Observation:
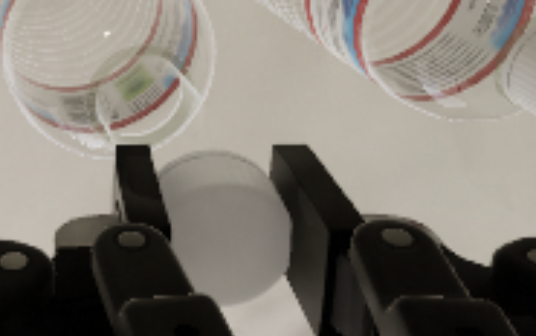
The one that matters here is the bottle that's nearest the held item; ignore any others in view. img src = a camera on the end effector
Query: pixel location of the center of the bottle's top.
[141, 98]
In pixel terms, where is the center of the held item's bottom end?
[208, 211]
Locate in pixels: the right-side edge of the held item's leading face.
[277, 212]
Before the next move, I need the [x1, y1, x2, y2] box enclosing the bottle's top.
[86, 47, 194, 147]
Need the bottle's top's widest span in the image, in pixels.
112
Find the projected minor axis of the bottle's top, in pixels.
96
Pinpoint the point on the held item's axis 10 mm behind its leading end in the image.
[217, 235]
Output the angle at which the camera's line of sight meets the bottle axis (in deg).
29.7
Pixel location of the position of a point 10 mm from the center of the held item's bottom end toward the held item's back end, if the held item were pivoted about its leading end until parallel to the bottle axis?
[227, 238]
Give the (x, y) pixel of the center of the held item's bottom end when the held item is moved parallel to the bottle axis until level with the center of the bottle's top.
[132, 105]
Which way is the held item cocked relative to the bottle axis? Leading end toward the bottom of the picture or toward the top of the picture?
Down
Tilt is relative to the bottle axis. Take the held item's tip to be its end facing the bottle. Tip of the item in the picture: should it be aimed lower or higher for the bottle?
higher
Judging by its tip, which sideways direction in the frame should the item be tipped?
Left
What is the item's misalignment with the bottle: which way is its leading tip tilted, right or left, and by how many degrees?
Right, 11.5 degrees
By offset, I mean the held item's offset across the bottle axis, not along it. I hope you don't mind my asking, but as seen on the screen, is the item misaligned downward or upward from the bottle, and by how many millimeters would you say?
Downward, 1.9 mm
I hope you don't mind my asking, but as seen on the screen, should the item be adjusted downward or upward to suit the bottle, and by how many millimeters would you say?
Upward, 1.9 mm
